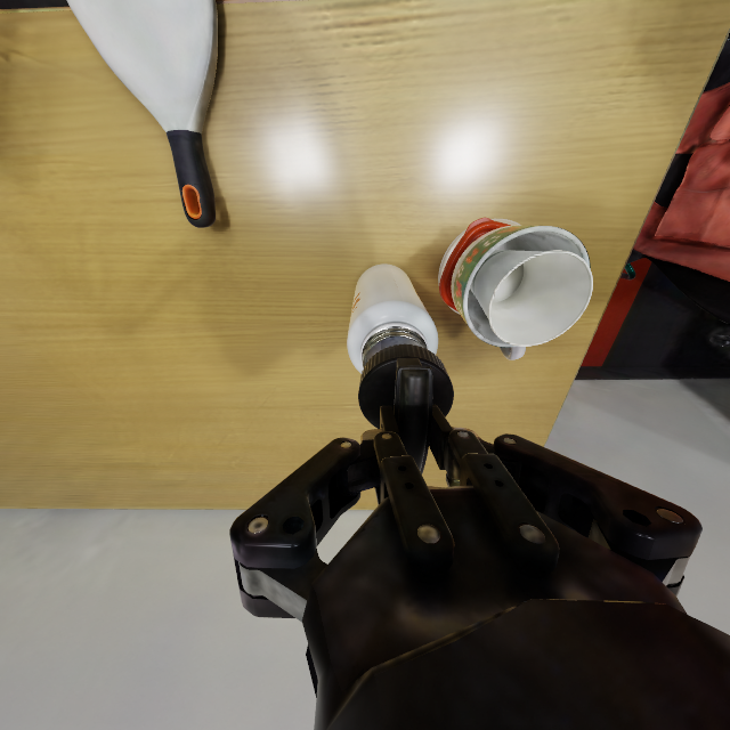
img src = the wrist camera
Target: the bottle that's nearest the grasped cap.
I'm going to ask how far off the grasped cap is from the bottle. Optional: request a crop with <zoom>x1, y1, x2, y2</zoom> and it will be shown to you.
<zoom>310, 320, 510, 520</zoom>
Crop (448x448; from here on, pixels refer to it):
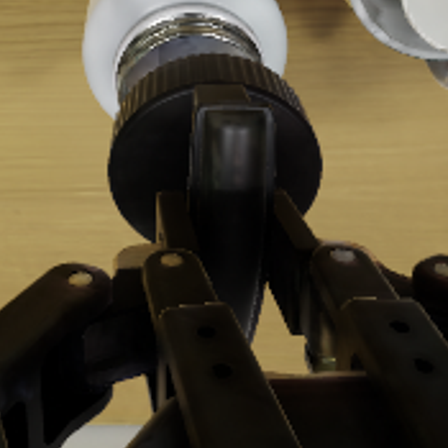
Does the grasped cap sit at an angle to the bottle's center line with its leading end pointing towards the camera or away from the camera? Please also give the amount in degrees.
2.6° away
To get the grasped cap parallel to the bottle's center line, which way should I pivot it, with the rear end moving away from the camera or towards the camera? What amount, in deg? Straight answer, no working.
2.6° away
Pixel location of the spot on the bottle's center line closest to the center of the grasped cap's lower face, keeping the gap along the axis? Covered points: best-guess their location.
(199, 141)
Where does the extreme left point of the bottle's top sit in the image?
(119, 113)
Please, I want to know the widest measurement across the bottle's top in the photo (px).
150
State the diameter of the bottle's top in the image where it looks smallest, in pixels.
128
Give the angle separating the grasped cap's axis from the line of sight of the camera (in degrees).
32.1
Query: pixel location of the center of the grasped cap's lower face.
(208, 140)
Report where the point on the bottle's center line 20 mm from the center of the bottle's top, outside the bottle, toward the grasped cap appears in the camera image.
(197, 128)
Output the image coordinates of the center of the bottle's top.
(192, 100)
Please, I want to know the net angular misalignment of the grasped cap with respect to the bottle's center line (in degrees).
3.0
